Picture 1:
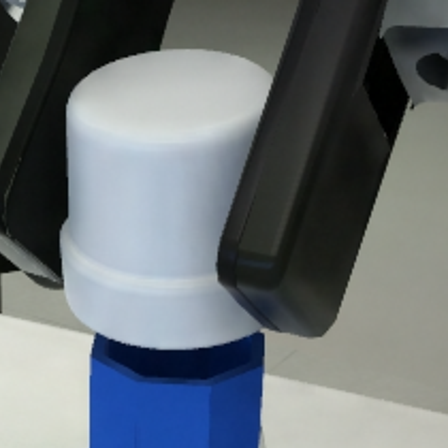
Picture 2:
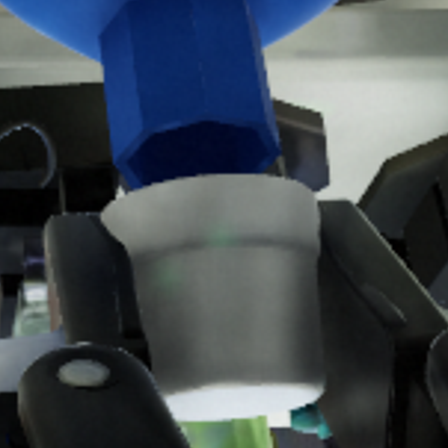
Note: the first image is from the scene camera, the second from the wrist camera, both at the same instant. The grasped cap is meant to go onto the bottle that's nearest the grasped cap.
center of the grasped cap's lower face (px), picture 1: [181, 284]
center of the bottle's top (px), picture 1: [178, 344]
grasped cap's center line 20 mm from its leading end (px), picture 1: [173, 117]
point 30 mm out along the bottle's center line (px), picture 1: [187, 79]
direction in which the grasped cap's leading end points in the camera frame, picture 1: [0.10, 0.81, 0.58]
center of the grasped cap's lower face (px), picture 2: [206, 210]
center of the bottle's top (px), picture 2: [197, 157]
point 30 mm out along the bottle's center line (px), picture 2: [232, 392]
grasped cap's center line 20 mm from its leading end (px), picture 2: [225, 377]
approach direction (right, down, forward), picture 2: [-0.05, -0.85, 0.52]
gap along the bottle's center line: 7.3 mm
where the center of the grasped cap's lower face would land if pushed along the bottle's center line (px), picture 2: [198, 157]
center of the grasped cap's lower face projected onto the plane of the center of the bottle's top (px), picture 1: [179, 344]

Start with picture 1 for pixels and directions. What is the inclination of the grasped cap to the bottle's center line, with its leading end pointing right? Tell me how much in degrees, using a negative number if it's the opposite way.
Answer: 4

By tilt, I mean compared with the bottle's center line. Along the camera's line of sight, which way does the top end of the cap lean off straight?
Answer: Toward the camera

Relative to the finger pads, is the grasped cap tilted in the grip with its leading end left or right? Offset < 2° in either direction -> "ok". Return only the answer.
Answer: ok

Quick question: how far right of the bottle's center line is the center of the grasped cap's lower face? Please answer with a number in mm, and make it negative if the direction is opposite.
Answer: 0.1

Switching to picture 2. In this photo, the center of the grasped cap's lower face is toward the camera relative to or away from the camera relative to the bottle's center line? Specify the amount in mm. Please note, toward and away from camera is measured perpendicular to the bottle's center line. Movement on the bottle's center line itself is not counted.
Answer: toward, 0.1 mm

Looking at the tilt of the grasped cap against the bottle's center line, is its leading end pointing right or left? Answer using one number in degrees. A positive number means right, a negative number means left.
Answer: 2

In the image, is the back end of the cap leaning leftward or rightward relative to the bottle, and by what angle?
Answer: Leftward, 2°
